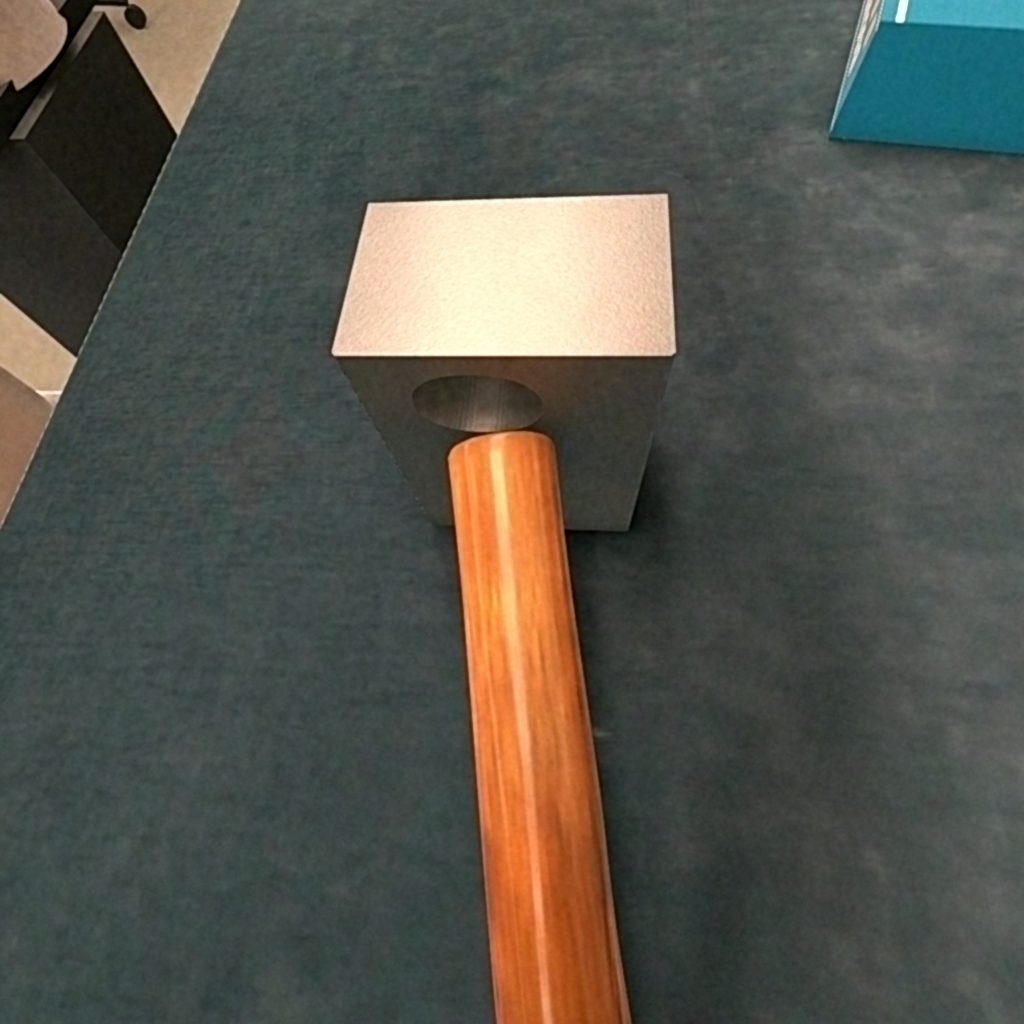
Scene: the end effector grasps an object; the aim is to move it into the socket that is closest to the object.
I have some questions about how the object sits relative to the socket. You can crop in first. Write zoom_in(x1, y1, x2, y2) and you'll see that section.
zoom_in(160, 240, 740, 820)
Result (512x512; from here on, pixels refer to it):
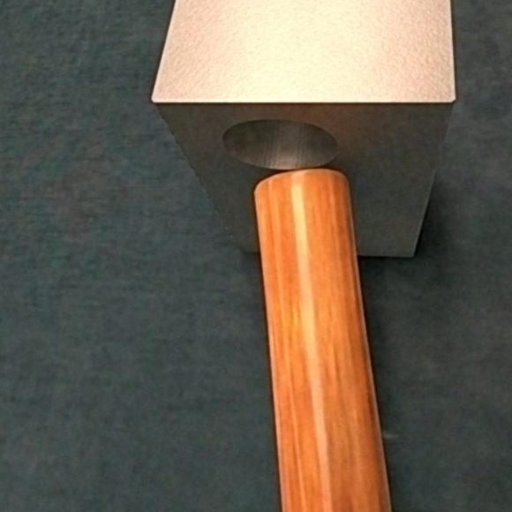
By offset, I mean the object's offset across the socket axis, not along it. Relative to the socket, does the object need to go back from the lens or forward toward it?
Forward toward the lens, 8.5 mm.
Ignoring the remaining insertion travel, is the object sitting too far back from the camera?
Yes.
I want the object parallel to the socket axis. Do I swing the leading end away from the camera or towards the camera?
away
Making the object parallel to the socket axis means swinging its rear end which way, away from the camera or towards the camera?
towards
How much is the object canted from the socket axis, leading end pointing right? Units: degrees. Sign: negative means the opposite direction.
-11
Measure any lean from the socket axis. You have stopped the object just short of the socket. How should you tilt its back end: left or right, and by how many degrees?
Left, 11°
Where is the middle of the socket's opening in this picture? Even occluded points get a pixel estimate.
[280, 146]
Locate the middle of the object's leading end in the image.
[300, 183]
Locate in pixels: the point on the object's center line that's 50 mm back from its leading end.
[321, 349]
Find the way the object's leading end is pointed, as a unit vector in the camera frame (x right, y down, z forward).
[-0.12, -0.94, 0.33]
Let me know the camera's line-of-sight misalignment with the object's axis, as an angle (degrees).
64 degrees
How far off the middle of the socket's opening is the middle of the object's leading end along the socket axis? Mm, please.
6.6 mm
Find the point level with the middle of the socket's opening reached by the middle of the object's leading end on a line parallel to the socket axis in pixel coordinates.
[302, 164]
